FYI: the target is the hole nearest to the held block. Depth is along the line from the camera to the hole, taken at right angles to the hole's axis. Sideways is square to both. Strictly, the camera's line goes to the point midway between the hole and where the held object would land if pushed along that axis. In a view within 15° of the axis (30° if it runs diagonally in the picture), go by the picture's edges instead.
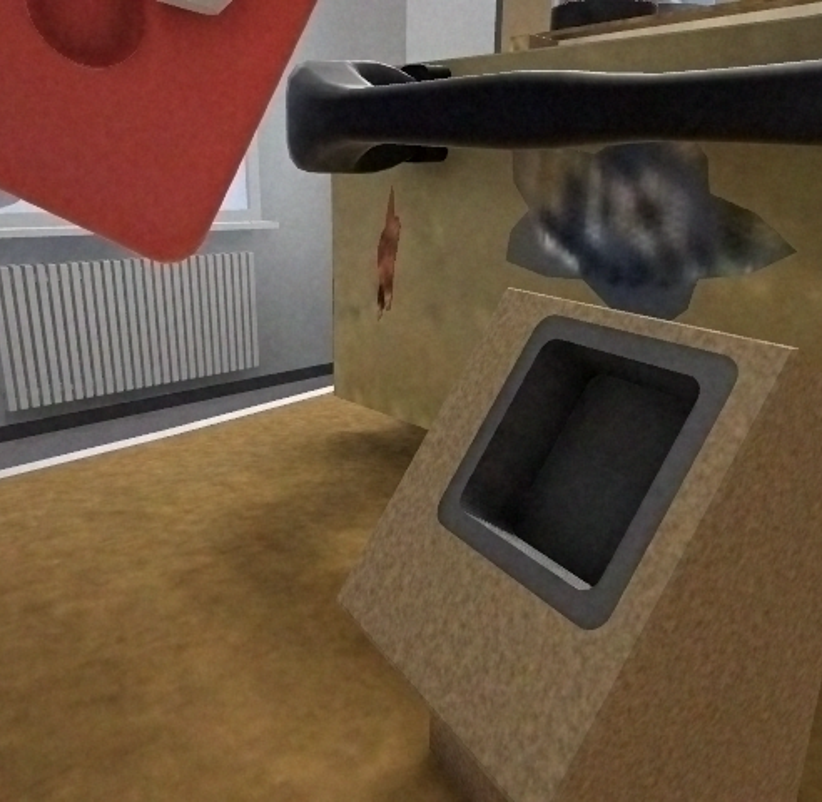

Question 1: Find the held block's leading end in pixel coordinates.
(219, 123)

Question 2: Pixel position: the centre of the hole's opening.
(566, 450)

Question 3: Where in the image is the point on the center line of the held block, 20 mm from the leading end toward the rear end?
(30, 6)

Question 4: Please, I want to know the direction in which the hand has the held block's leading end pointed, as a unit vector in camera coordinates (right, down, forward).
[0.74, 0.34, 0.59]

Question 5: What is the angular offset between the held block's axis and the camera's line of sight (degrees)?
77.0 degrees

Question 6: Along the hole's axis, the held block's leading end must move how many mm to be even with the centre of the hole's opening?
74 mm

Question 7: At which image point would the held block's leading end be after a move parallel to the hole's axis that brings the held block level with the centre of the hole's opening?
(597, 397)

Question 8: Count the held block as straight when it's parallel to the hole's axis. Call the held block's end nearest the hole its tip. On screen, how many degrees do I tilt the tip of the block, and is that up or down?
4.6°, down

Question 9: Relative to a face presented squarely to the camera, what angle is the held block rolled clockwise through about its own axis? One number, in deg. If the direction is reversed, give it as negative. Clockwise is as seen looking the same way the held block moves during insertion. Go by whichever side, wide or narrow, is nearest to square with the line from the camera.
-9.3

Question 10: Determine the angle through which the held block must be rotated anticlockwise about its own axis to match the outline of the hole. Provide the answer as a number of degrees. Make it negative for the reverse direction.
1.7
